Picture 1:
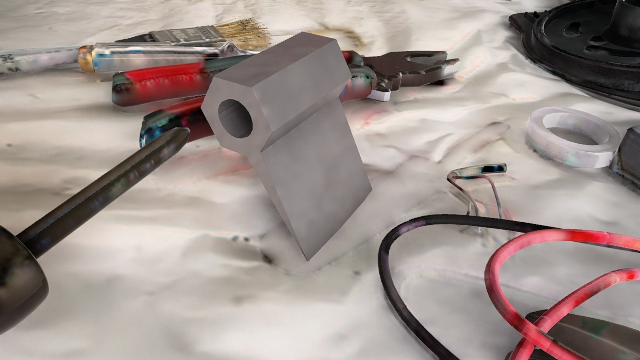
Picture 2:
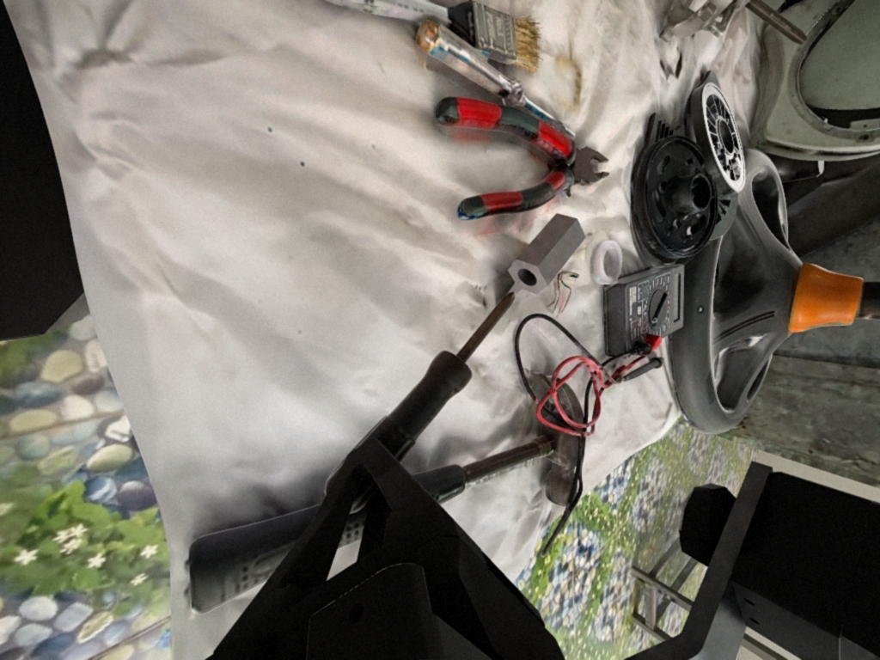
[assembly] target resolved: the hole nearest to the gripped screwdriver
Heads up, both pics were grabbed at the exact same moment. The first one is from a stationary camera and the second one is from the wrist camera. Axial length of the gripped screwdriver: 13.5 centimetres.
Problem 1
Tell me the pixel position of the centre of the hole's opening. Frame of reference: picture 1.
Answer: (235, 119)

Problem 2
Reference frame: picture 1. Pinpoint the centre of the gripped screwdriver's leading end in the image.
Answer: (188, 130)

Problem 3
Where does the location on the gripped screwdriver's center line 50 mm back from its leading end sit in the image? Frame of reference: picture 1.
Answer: (15, 254)

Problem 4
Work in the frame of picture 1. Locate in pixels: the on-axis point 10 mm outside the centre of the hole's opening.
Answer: (211, 133)

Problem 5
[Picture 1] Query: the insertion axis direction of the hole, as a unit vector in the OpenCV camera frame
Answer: [0.52, -0.48, 0.71]

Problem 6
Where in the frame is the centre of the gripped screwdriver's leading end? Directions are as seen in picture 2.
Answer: (514, 292)

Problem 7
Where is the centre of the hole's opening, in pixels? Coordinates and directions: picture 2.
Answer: (527, 277)

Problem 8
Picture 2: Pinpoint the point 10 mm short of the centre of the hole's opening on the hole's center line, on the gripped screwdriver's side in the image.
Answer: (517, 288)

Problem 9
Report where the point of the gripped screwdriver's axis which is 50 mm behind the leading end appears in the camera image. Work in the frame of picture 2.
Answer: (457, 360)

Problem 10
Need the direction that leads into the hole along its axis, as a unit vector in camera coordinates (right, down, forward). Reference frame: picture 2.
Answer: [0.62, -0.69, 0.37]

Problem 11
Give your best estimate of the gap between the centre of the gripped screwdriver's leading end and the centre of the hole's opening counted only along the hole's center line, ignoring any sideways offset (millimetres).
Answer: 15.9 mm

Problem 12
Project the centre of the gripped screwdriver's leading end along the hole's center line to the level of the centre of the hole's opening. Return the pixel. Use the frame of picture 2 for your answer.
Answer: (529, 274)

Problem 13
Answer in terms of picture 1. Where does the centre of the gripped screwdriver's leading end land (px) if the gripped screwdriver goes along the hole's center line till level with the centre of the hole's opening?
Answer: (228, 106)

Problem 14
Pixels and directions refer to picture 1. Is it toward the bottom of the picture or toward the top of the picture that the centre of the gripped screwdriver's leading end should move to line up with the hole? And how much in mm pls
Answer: Down, 3.8 mm

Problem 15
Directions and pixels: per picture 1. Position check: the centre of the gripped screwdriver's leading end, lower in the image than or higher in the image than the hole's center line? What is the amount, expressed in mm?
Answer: Higher, 3.8 mm
